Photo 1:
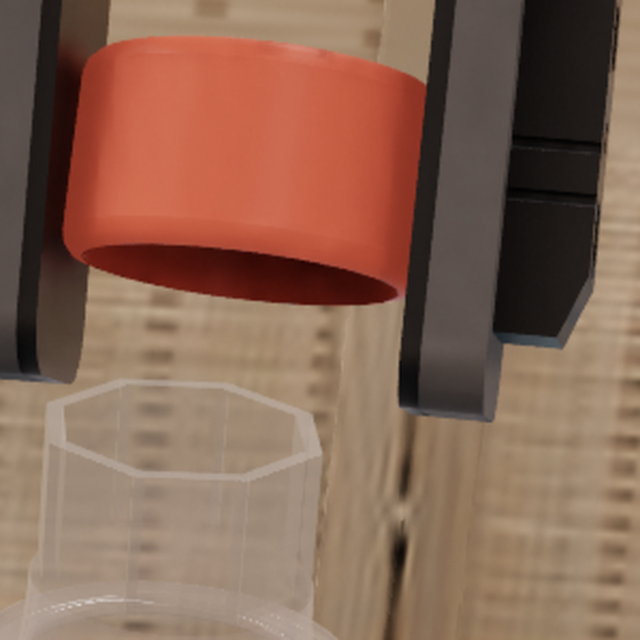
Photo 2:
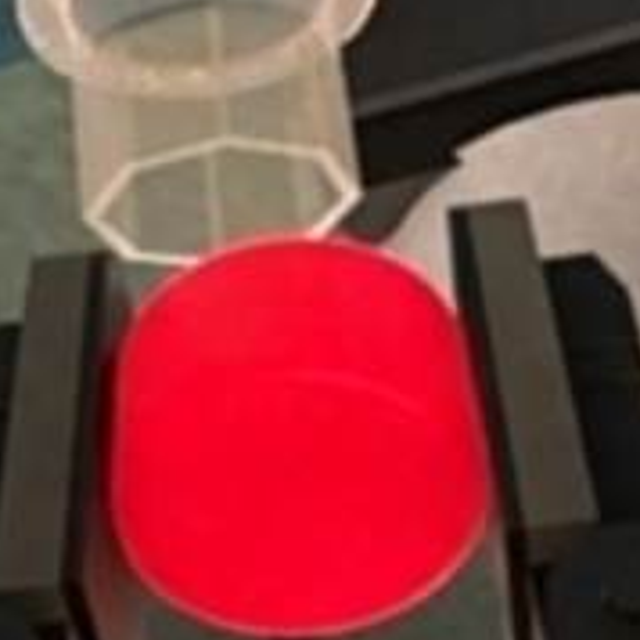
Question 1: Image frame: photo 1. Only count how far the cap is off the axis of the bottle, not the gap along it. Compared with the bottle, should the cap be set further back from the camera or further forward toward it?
Further back
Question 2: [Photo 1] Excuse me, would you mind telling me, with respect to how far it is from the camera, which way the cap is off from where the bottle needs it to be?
Too near the camera
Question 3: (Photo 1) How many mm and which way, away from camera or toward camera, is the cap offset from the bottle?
3 mm toward the camera.
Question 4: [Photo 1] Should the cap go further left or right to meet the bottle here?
left
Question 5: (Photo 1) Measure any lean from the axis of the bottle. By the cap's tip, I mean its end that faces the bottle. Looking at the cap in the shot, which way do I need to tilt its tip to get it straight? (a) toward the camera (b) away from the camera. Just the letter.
b
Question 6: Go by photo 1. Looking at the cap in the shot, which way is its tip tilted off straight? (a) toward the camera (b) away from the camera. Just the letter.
a
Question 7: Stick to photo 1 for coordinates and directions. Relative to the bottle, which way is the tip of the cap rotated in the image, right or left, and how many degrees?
Left, 3 degrees
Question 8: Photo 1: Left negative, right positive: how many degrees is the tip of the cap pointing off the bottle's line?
-3°
